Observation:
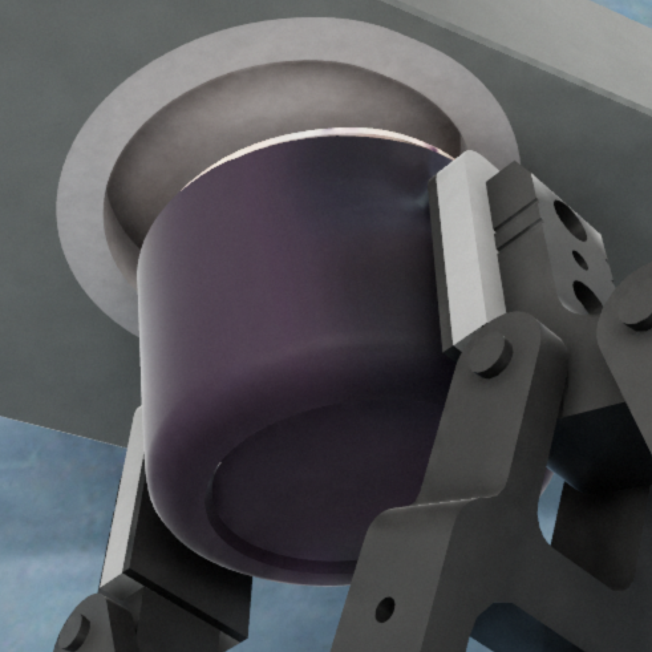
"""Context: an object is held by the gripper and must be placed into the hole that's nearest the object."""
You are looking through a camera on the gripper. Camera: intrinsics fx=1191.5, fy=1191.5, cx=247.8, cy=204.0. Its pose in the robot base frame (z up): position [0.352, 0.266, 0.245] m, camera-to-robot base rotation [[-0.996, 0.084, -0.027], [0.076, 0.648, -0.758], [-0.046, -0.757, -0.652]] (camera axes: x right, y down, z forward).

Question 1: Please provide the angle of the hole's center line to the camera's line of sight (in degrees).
41°

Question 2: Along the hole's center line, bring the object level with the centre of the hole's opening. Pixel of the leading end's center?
(317, 224)

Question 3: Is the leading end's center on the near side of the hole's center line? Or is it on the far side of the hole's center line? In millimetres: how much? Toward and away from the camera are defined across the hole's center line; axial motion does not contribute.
Far side, 3.0 mm

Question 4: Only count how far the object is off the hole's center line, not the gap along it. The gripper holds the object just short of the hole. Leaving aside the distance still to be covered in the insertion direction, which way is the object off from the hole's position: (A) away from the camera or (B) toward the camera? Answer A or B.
A

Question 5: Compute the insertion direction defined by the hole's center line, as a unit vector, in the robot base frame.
[0.00, -1.00, 0.00]

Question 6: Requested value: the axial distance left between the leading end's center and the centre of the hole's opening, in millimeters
9.0 mm

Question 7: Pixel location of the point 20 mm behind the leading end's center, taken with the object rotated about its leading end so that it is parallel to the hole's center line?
(340, 354)

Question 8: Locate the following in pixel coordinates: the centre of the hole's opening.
(290, 214)

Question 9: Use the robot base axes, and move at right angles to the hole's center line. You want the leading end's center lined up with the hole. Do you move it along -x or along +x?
+x

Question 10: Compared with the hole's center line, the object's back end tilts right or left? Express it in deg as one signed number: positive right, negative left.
-1

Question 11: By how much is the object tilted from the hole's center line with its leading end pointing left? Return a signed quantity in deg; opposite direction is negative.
-1

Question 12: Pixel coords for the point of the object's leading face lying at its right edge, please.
(504, 233)

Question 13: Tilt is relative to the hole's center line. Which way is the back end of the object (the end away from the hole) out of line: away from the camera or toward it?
Away from the camera

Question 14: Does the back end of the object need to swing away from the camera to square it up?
No

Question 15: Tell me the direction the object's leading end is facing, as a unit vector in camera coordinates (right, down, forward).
[-0.07, -0.69, 0.72]

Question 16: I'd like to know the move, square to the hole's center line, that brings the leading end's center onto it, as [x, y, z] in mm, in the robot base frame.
[4.3, 0.0, 2.6]

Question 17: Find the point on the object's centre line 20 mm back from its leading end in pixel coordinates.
(339, 359)
